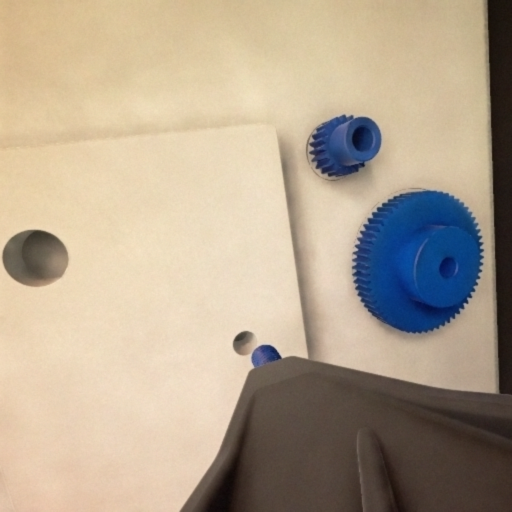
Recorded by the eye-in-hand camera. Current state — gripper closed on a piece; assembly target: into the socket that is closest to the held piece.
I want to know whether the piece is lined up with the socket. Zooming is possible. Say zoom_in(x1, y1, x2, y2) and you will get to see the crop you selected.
zoom_in(180, 280, 280, 380)
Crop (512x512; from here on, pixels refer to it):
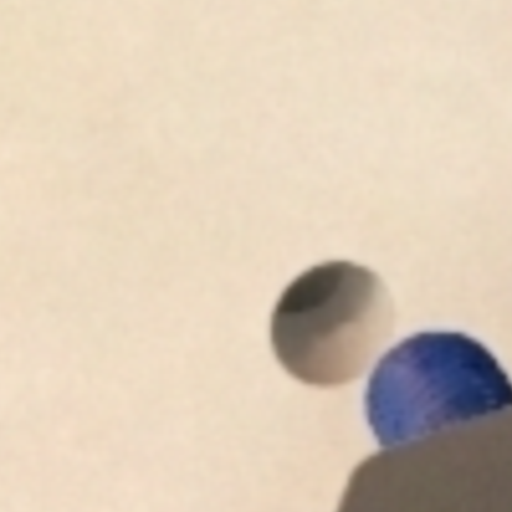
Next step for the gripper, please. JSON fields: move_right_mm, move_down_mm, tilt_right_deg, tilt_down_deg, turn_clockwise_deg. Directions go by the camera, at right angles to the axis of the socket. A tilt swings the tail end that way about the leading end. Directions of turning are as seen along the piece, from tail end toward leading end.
{"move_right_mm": -0.1, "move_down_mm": 4.8, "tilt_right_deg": 3, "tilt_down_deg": -1, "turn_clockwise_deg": 0}
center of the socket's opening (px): (335, 325)
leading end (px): (432, 391)
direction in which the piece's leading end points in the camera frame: [-0.24, -0.15, 0.96]
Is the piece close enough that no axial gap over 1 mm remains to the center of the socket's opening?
no
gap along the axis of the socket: 22 mm
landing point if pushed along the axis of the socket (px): (336, 259)
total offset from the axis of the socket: 5 mm
